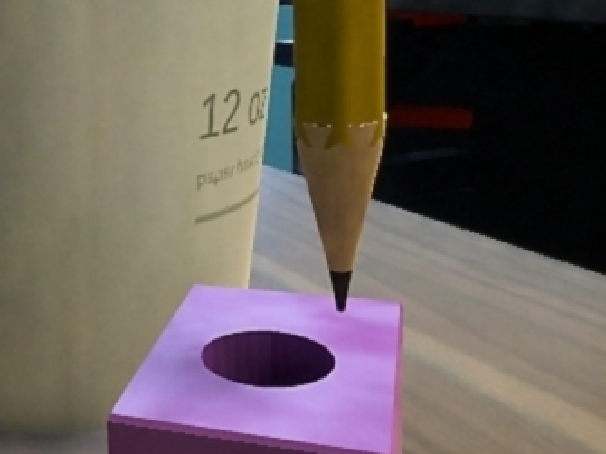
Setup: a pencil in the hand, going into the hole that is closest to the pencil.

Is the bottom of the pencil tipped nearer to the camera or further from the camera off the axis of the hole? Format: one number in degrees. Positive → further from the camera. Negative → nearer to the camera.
4
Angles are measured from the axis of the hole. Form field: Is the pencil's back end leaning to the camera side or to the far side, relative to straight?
The back end leans 4° to the camera side.
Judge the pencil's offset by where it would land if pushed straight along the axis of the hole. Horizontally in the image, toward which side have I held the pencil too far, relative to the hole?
The right.
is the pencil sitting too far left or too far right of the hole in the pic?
too far right
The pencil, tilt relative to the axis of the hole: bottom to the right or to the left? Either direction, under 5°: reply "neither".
neither
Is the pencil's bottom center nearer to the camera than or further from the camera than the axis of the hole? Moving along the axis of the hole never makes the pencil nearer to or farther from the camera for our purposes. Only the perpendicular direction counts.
Nearer
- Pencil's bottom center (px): x=340, y=310
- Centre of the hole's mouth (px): x=267, y=357
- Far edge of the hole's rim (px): x=269, y=330
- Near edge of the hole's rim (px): x=264, y=387
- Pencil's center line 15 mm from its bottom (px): x=339, y=144
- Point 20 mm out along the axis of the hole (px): x=263, y=144
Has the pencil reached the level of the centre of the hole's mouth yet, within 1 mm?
No
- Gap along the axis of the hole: 5.7 mm
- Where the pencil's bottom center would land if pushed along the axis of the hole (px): x=341, y=372
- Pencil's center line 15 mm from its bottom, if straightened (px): x=340, y=141
